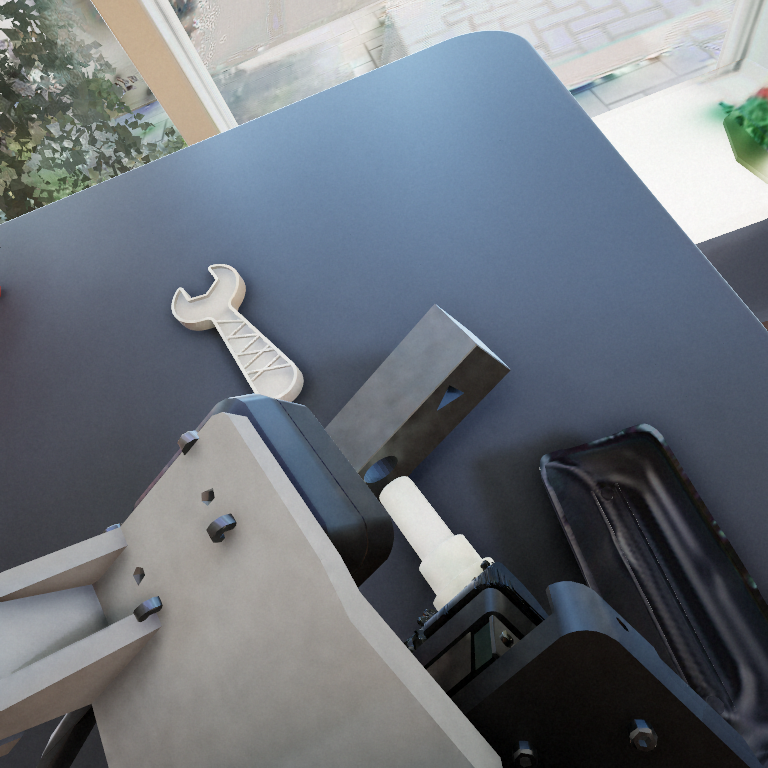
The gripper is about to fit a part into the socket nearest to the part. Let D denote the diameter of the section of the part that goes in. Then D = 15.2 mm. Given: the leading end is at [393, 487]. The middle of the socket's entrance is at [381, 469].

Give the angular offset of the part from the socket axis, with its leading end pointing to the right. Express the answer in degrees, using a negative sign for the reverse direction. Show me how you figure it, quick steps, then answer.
Leading end at [393, 487]
30 mm back along its center line: [438, 547]
If it were straight, that would be at [436, 548]
The difference has a component of 1.7 px to the right
At about 2.66 px/mm, that's 1.7 / 2.66 = 0.6 mm
Its tail end leans asin(0.6 / 30) = 1° that way, so its leading end points to the left
=> -1

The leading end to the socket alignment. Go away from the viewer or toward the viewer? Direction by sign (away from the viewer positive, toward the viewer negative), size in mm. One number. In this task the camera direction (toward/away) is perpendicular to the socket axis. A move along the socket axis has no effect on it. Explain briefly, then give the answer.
Leading end at [393, 487], socket at [381, 469]
Gap along the axis ≈ 9.1 mm
Pushed straight in, it lands at [382, 471]
Its miss has a component of 2.0 px away from the viewer
Scale that way ≈ 1.02 px/mm
Offset = 2.0 / 1.02 = 2.0 mm
=> -2.0

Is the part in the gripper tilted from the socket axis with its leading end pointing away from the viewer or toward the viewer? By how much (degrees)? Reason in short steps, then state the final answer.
Leading end at [393, 487]
30 mm back along its center line: [438, 547]
If it were straight, that would be at [436, 548]
The difference has a component of 0.4 px away from the viewer
At about 0.7 px/mm, that's 0.4 / 0.7 = 0.6 mm
Its tail end leans asin(0.6 / 30) = 1° that way, so its leading end points toward the viewer
=> 1° toward

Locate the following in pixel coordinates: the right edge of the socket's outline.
[397, 457]

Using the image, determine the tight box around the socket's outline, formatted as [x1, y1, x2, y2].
[364, 455, 397, 482]

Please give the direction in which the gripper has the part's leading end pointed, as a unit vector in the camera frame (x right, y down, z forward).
[-0.55, -0.65, 0.53]

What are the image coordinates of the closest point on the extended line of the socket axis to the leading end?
[392, 486]
